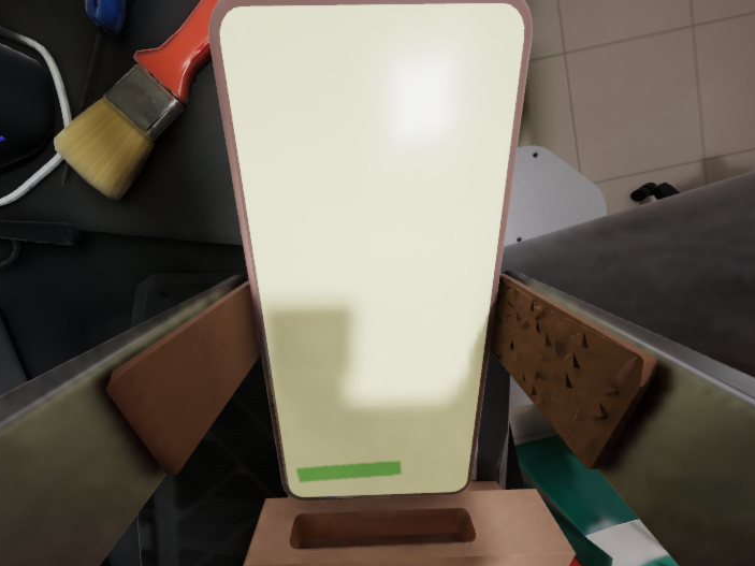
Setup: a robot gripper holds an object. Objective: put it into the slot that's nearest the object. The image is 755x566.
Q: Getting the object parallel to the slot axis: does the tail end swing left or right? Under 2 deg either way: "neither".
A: neither
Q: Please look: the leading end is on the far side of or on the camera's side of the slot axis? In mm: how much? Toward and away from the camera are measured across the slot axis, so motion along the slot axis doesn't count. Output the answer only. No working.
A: 2.4 mm to the far side
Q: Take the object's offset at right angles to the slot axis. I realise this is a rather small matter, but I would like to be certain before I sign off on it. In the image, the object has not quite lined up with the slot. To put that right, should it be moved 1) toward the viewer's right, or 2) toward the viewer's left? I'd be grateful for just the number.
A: 1
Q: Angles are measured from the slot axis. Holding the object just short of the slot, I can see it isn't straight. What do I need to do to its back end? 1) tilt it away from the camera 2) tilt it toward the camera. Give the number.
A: 2
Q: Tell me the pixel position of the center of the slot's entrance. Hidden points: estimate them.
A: (382, 527)
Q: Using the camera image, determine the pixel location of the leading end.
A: (376, 490)
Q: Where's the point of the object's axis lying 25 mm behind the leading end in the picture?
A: (376, 444)
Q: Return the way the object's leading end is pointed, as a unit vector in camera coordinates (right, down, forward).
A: [0.02, 0.95, 0.30]
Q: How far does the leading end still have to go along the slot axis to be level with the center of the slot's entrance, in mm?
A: 21.1 mm
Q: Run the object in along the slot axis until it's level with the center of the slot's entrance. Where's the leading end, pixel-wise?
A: (376, 520)
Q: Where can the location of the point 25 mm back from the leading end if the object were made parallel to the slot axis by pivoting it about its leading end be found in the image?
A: (377, 448)
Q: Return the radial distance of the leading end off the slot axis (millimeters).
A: 3.6
